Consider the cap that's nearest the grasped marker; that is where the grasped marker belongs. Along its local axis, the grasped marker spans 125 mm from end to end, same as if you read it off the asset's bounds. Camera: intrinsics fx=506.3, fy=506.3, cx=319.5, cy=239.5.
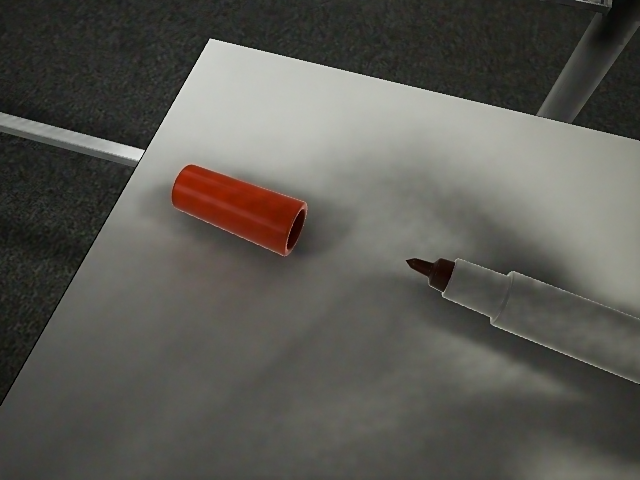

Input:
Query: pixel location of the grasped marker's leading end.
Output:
(405, 260)
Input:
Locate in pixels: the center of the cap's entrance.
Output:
(296, 229)
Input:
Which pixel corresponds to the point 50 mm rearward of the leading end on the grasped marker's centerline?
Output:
(594, 333)
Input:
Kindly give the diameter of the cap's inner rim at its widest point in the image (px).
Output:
42 px
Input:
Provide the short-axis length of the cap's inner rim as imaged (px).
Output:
9 px
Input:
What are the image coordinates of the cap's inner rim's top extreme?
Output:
(304, 209)
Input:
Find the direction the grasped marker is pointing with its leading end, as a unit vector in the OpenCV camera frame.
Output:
[-0.92, -0.36, 0.16]
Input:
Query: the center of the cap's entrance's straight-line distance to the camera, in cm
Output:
14.3 cm
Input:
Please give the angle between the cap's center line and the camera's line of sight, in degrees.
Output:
78 degrees
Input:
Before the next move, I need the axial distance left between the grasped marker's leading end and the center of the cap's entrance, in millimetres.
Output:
31.4 mm
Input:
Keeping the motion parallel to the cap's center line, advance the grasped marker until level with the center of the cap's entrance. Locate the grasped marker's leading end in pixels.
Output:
(297, 219)
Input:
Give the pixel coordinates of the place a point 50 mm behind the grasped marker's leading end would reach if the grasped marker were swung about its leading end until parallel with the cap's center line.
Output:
(594, 332)
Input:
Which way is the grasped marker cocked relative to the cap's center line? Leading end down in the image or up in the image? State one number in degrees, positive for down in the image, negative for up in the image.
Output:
0
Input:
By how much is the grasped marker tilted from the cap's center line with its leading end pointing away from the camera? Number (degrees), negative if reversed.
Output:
0
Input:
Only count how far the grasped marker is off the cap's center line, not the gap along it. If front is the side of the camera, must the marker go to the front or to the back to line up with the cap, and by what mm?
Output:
To the back, 3.4 mm.
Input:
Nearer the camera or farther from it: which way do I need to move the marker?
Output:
Farther from it.
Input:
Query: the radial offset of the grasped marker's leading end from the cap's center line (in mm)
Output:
4.5 mm
